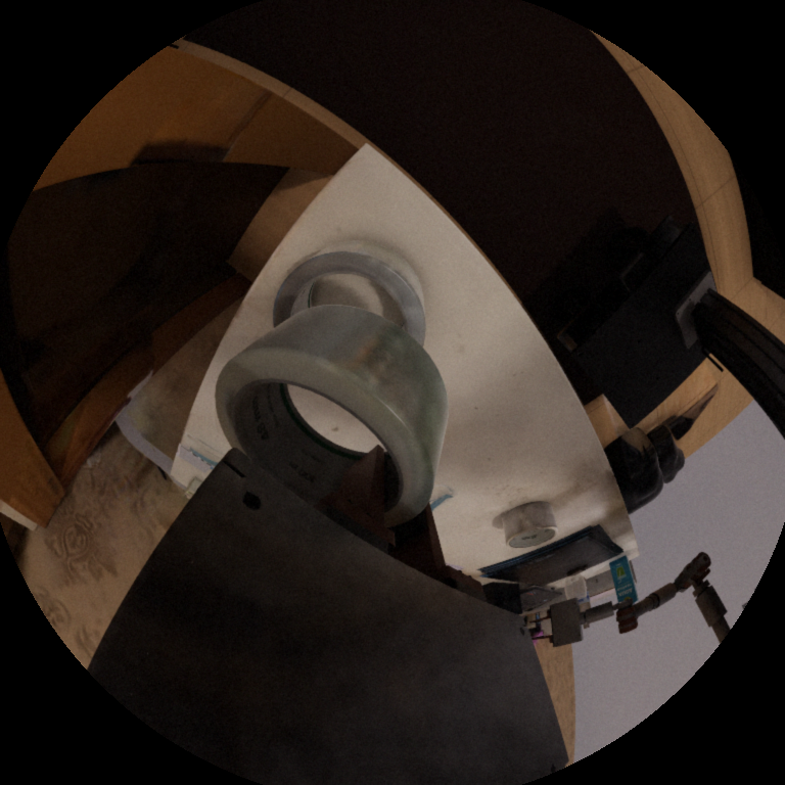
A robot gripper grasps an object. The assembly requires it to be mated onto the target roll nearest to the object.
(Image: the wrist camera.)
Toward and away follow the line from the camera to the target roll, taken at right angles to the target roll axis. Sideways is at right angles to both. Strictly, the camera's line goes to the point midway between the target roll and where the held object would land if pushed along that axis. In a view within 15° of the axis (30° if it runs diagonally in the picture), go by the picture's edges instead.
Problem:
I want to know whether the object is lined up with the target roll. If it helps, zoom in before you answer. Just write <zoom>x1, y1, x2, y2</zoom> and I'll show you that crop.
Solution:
<zoom>230, 210, 560, 540</zoom>
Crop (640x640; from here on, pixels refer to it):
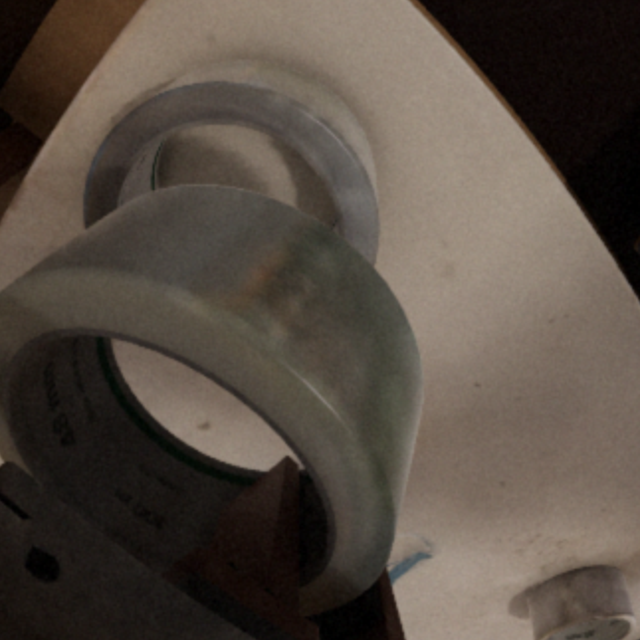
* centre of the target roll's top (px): (223, 235)
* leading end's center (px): (230, 369)
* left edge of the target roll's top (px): (82, 187)
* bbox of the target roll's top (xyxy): [82, 83, 378, 356]
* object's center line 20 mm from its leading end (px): (200, 415)
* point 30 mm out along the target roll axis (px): (202, 282)
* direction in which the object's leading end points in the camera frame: [0.27, -0.56, 0.78]
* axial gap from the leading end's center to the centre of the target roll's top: 49 mm
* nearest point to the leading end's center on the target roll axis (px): (186, 319)
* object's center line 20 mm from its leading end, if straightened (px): (216, 420)
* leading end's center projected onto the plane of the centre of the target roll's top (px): (256, 278)

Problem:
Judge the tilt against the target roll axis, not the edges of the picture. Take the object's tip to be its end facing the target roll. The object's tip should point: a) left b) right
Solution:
a

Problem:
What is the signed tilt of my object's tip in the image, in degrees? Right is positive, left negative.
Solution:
12.4°

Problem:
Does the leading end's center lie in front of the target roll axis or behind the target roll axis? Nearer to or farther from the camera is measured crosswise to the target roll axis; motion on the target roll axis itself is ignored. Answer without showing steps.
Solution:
behind

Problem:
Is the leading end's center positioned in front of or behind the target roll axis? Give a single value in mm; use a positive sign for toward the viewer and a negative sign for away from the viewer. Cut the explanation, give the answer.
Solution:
-11
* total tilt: 12.5 degrees
